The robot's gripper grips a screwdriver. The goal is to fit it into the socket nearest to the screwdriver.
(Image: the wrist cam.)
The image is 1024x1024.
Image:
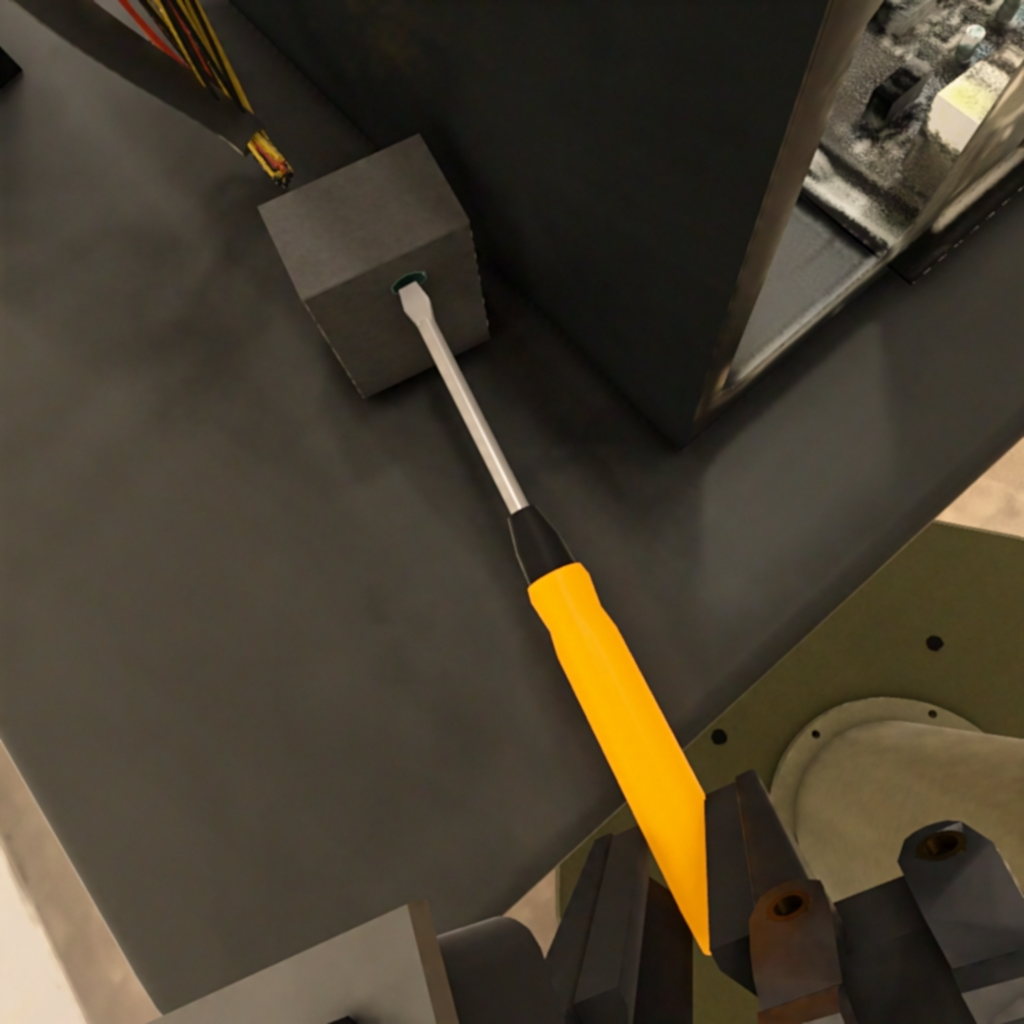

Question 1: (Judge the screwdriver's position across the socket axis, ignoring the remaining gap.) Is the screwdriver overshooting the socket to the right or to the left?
left
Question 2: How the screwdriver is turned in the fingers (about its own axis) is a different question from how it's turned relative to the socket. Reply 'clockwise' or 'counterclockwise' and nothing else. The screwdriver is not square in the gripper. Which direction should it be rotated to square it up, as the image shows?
counterclockwise
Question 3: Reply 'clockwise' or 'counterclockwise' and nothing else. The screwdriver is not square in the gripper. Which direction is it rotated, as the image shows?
clockwise
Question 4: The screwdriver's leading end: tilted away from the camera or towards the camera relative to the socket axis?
away
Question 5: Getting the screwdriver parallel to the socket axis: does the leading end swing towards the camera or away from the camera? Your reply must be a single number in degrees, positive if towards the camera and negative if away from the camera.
+1.5
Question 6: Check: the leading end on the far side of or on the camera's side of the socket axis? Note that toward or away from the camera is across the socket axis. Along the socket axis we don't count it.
camera's side
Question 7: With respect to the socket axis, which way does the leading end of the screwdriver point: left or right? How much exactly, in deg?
right, 0.8 degrees
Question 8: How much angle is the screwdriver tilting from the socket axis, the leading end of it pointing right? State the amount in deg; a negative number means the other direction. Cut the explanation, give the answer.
+0.8
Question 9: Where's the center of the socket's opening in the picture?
[409, 282]
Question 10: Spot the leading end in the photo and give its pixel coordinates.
[407, 286]
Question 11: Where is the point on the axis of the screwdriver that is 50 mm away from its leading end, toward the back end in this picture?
[483, 435]
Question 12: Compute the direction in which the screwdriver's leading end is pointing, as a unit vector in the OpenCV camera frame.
[-0.43, -0.86, 0.29]
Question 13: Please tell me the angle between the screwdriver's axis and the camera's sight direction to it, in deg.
53.6 degrees
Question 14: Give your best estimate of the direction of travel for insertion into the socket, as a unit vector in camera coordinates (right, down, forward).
[-0.45, -0.86, 0.26]
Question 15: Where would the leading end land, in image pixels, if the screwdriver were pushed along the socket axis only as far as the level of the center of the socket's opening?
[404, 281]
